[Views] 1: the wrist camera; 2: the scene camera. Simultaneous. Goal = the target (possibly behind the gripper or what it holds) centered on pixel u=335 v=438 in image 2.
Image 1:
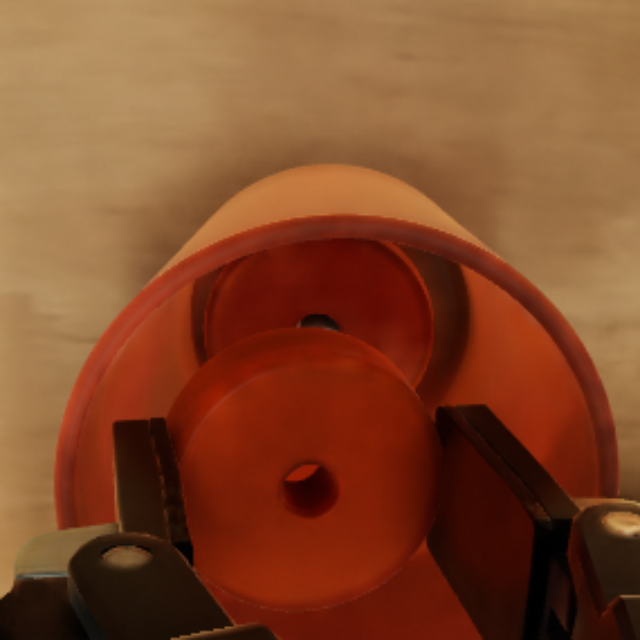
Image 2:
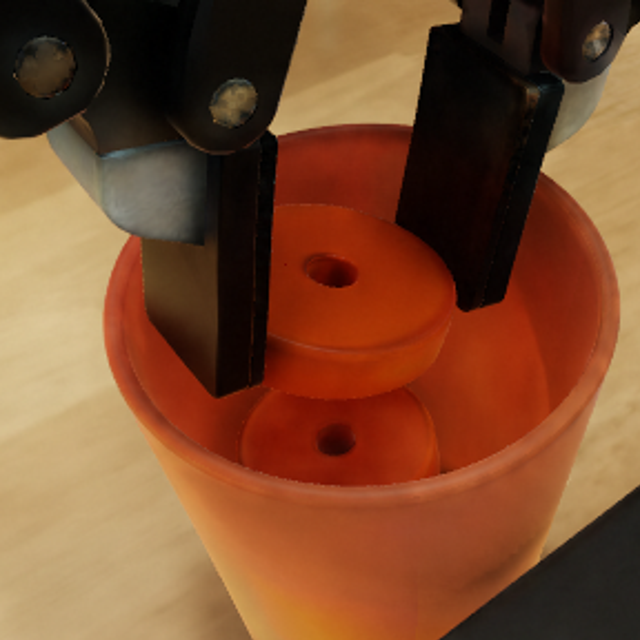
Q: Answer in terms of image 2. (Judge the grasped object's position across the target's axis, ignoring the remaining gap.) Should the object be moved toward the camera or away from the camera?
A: away from the camera
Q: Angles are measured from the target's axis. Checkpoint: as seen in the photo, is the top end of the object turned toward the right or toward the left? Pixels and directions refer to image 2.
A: right
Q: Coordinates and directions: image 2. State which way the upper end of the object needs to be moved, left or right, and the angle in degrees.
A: Left, 9.8 degrees
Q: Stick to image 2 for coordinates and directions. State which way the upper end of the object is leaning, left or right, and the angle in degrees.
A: Right, 9.8 degrees
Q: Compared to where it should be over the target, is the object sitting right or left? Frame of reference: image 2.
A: left
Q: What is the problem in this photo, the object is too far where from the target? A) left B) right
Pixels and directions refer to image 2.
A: A
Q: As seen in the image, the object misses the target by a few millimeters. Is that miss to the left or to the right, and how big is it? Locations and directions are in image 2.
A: To the left, 0.6 mm
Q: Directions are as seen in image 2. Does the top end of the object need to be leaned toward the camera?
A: Yes
